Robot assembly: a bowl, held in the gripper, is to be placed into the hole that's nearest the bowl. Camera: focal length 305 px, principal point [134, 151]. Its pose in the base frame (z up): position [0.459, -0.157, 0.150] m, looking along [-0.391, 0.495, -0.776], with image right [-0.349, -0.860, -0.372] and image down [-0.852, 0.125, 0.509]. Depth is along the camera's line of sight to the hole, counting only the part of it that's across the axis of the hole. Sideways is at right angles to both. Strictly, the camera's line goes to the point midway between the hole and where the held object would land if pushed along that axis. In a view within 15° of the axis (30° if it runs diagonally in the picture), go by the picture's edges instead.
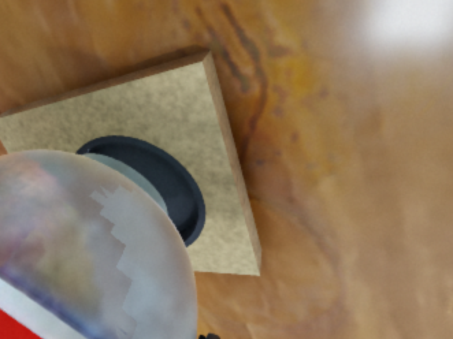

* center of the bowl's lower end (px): [117, 194]
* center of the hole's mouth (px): [132, 200]
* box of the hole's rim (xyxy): [74, 142, 198, 249]
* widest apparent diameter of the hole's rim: 135 px
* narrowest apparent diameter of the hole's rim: 93 px
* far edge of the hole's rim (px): [109, 234]
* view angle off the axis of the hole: 47°
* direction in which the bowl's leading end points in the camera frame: [0.47, -0.65, 0.60]
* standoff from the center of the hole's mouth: 27 mm
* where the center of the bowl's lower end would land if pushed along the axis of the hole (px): [137, 165]
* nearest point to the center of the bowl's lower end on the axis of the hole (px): [113, 232]
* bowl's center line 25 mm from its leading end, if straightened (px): [93, 231]

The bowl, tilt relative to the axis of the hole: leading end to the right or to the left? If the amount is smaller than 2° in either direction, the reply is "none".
none

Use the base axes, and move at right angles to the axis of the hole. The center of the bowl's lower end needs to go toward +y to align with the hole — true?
yes

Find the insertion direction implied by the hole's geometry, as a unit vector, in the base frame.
[0.00, 0.00, -1.00]

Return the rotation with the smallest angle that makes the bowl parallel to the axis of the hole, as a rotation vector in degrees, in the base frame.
[11, 9, 0]

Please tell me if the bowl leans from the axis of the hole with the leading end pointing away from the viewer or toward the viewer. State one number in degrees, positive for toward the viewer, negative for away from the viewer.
14

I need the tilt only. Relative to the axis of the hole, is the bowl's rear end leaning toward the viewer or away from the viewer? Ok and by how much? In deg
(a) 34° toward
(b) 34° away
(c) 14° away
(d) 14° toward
c

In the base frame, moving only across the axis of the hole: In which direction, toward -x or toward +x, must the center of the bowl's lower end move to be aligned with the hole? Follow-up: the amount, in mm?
25 mm -x

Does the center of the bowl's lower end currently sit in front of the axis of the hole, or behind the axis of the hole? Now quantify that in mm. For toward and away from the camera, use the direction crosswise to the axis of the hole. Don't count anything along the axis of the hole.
27 mm in front
